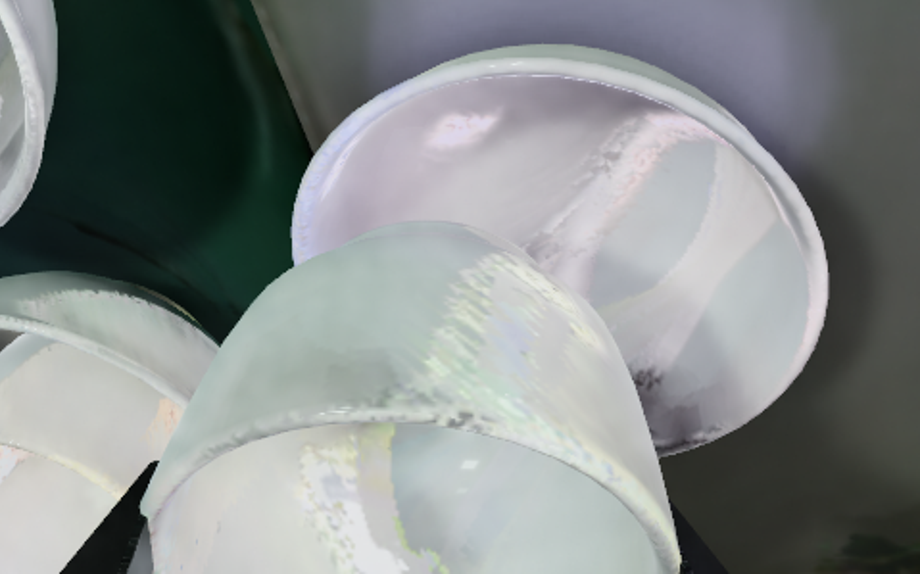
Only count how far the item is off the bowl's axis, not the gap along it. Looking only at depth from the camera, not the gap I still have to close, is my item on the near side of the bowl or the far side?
It's on the far side.
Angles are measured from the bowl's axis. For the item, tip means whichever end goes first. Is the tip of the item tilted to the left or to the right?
The tip is tilted to the left.
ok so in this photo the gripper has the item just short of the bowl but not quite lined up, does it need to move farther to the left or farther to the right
farther to the right
